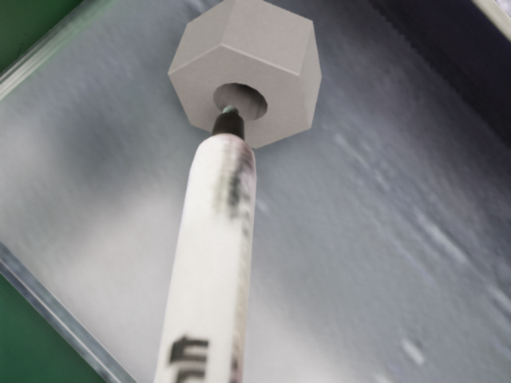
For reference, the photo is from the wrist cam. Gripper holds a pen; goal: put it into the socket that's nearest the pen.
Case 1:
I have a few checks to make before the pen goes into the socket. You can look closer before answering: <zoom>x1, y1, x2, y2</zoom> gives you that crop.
<zoom>130, 70, 310, 250</zoom>
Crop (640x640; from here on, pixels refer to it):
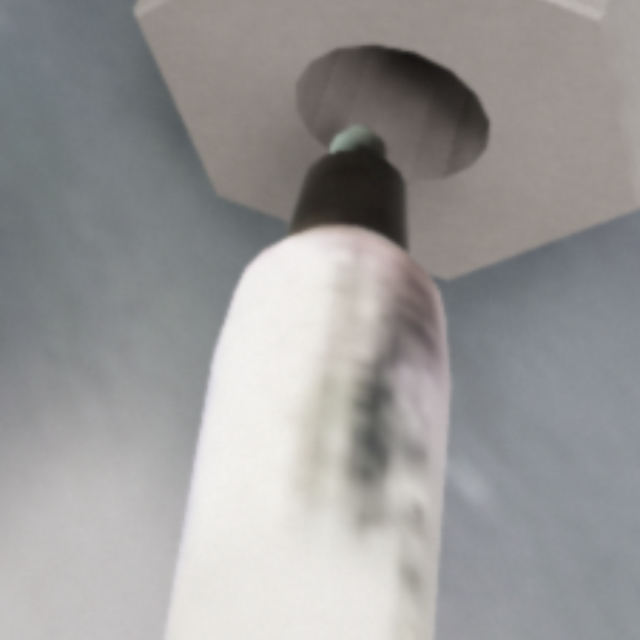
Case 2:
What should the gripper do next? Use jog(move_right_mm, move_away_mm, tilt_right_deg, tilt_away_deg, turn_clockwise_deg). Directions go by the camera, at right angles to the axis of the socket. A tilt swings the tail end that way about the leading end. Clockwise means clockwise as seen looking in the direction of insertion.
jog(1.8, -2.5, -7, 12, 0)
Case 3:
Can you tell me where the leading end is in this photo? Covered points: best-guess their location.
(361, 134)
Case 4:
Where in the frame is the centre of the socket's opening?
(392, 115)
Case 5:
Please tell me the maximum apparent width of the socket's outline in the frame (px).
198
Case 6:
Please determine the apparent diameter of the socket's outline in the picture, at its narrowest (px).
126
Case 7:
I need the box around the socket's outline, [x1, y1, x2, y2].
[296, 44, 489, 180]
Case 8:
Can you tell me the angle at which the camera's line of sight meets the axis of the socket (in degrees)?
51
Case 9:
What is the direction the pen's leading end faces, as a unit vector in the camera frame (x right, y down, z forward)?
[0.05, -0.74, 0.67]
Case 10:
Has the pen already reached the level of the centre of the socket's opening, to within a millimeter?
Yes
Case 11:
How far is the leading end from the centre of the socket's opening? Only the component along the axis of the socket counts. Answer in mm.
0.6 mm
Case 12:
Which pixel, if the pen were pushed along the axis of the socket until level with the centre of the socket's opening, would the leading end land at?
(362, 128)
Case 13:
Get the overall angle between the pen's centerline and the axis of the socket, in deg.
14
